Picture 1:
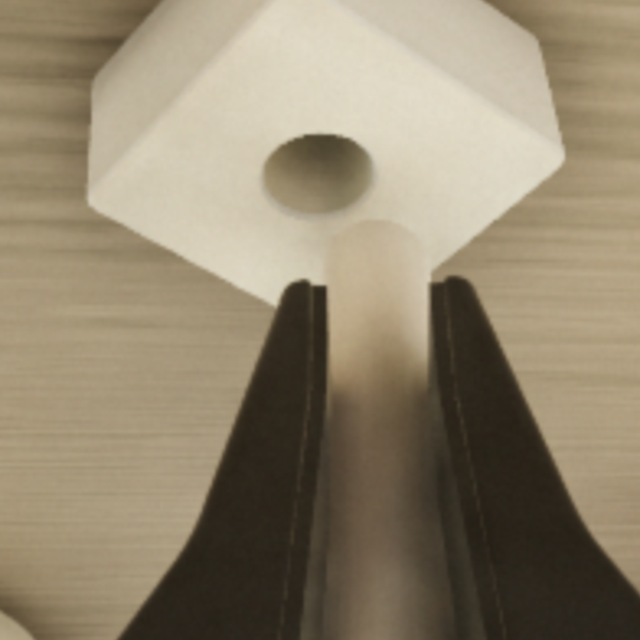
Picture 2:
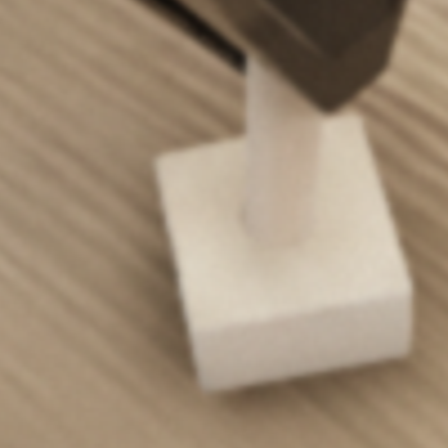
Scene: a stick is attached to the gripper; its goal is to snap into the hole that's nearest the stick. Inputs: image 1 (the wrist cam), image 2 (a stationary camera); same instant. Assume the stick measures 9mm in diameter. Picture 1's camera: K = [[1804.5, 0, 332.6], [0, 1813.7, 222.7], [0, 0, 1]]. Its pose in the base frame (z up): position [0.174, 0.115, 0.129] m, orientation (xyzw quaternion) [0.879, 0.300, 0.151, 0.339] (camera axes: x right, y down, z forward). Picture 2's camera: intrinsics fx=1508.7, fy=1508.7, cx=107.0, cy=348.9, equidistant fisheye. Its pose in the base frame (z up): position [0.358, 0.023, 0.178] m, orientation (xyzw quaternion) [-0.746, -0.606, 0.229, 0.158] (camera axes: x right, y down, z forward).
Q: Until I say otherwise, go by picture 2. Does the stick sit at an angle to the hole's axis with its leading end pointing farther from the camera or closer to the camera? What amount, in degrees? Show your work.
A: Leading end at (280, 225)
20 mm back along its center line: (284, 99)
If it were straight, that would be at (270, 124)
The difference has a component of 25.9 px farther from the camera
At about 6.62 px/mm, that's 25.9 / 6.62 = 3.9 mm
Its rear end leans asin(3.9 / 20) = 11° that way, so its leading end points closer to the camera
=> 11° closer

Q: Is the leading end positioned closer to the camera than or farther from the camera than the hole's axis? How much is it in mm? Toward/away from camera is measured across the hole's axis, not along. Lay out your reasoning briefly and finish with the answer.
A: Picture 2: leading end at (280, 225), hole at (277, 213)
Picture 1: leading end at (375, 264), hole at (318, 180)
Let g be the gap along the axis, d the offset away from picture 2's camera, and s the offset to the right in picture 2
s ≈ 0.3 mm
In picture 2 it looks -1.5 mm out along the axis: 0.59 g + 0.81 d = -1.5
In picture 1 it looks 7.2 mm out along the axis: 0.67 g - 0.58 d - 0.47 s = 7.2
Solving: g = 5.7 mm, d = -6.0 mm
=> 6.0 mm closer

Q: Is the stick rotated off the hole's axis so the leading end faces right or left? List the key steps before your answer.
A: Leading end at (280, 225)
20 mm back along its center line: (284, 99)
If it were straight, that would be at (270, 124)
The difference has a component of 16.7 px right
At about 8.63 px/mm, that's 16.7 / 8.63 = 1.9 mm
Its rear end leans asin(1.9 / 20) = 5° that way, so its leading end points left
=> left
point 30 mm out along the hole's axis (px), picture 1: (342, 463)
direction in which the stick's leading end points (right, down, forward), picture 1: [0.00, -0.52, 0.85]
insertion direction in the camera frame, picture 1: [-0.06, -0.69, 0.72]
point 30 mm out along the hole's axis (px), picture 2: (261, 61)
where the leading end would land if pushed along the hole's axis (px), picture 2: (283, 251)
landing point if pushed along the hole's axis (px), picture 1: (369, 216)

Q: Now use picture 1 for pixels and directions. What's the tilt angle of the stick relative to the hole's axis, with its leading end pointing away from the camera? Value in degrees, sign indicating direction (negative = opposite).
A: 12

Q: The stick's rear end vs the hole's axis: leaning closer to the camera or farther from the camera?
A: closer

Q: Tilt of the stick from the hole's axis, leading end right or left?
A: right

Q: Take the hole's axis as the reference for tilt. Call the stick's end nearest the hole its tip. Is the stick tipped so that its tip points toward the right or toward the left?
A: Its tip points toward the right.
